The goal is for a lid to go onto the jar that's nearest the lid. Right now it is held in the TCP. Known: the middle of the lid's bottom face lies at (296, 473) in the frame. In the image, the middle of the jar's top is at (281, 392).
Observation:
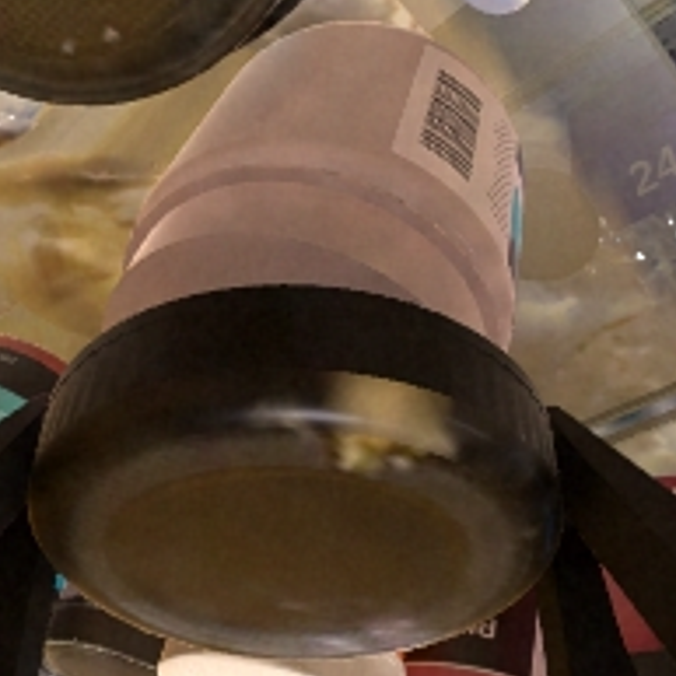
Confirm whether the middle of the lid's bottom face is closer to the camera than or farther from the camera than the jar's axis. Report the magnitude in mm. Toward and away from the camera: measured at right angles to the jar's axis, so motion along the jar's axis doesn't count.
Closer, 7 mm
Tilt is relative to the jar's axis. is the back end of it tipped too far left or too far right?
right
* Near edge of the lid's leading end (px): (364, 291)
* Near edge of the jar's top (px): (328, 246)
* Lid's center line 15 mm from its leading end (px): (293, 570)
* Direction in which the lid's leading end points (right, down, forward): [0.01, -0.65, 0.76]
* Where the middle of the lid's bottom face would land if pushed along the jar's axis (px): (327, 377)
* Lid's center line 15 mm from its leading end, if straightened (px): (266, 565)
